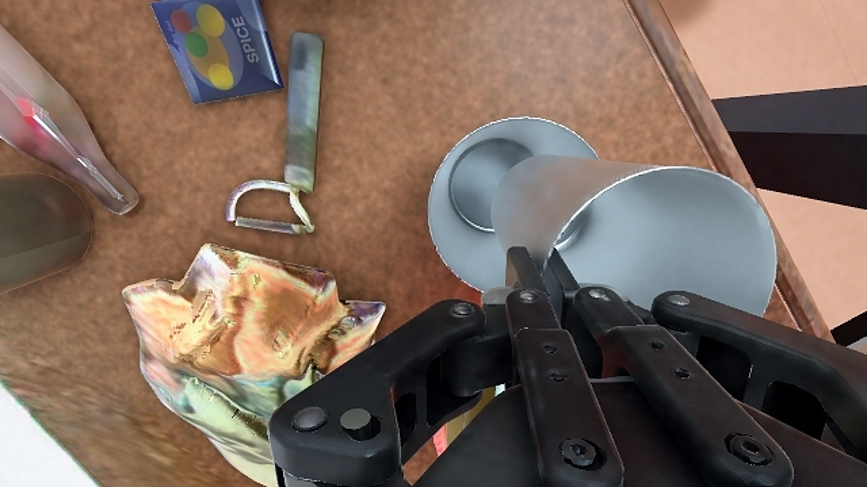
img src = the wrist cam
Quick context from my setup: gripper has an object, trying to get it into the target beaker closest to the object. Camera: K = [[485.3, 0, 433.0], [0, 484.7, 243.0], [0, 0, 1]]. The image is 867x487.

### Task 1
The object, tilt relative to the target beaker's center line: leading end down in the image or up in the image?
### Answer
Up

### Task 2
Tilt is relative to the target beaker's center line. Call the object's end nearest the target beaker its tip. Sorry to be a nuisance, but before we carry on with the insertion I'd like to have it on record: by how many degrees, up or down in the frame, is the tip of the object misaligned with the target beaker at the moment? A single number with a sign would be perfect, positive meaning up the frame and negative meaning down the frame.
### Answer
+4°

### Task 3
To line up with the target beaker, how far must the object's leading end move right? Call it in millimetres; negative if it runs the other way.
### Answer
-7.2

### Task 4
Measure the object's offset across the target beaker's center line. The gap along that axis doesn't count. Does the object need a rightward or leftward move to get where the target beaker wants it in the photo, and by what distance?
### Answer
Leftward, 7.2 mm

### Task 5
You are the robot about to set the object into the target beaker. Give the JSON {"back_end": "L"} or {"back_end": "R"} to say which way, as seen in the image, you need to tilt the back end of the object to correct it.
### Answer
{"back_end": "L"}

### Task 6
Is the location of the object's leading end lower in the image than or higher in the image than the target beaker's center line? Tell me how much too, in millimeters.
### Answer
7.3 mm higher

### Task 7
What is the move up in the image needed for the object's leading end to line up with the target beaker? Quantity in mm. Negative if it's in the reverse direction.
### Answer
-7.3
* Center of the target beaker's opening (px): (519, 211)
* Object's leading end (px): (540, 206)
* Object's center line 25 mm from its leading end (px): (556, 218)
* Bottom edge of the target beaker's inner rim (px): (516, 297)
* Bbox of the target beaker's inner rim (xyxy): [430, 119, 610, 296]
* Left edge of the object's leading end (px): (491, 208)
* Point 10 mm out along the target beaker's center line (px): (522, 214)

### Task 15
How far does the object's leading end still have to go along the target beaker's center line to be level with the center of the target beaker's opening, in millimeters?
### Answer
Hard to tell when looking along the axis: about 0 to 30 mm. A look from the side would help.
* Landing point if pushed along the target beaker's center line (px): (532, 200)
